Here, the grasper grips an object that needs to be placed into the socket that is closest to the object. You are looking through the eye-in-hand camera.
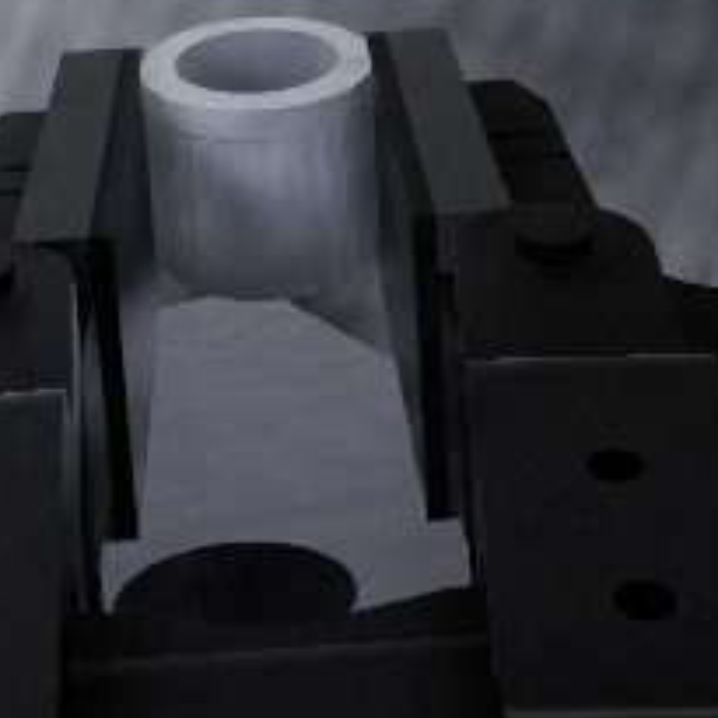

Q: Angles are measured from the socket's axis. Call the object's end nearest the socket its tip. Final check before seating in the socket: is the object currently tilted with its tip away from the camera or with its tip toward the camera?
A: It is tilted with its tip 12° away from the camera.
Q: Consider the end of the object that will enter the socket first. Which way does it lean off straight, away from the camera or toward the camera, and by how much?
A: Away from the camera, 12°
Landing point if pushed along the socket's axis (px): (291, 573)
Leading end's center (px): (267, 247)
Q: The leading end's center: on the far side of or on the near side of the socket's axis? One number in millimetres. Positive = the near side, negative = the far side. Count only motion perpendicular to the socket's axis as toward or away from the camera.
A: -3.3
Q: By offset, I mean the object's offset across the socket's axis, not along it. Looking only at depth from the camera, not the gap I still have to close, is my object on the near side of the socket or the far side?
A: It's on the far side.
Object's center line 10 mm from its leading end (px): (261, 135)
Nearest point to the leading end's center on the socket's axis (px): (210, 263)
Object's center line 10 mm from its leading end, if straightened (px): (259, 127)
